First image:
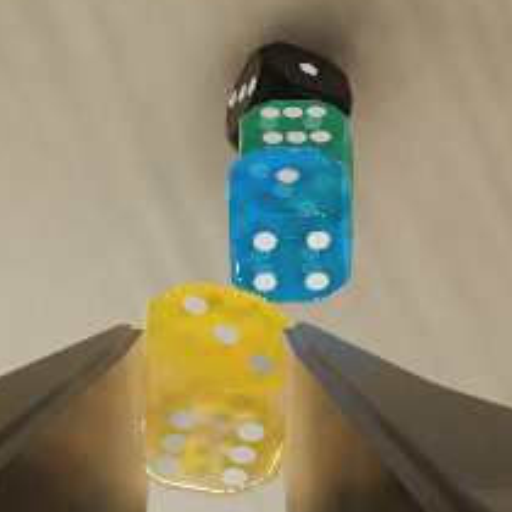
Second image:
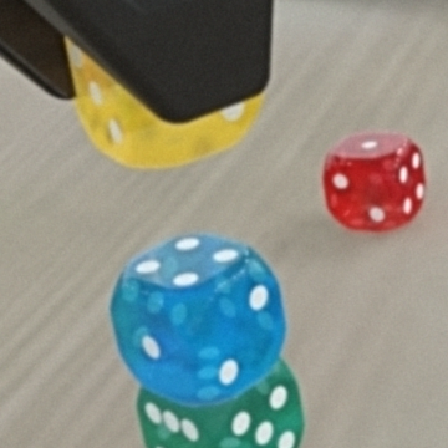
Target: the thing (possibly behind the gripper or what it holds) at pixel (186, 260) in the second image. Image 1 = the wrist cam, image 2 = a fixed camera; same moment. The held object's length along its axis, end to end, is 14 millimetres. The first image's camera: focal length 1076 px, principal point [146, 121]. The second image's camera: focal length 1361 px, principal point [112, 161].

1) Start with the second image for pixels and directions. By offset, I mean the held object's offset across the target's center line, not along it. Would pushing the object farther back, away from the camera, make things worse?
No
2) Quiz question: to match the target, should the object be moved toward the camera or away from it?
Away from it
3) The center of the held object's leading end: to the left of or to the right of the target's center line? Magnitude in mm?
right, 1.2 mm
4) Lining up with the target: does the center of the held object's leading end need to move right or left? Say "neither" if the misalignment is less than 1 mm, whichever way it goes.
left
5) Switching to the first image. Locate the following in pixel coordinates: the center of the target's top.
[291, 261]
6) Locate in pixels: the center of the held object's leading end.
[209, 334]
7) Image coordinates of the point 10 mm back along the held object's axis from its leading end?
[209, 413]
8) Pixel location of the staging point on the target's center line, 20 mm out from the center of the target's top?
[307, 392]
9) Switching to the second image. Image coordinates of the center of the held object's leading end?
[175, 140]
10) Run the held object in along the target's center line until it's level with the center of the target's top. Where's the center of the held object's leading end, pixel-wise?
[207, 305]
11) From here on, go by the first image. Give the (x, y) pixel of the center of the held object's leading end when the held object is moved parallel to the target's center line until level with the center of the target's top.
[207, 222]
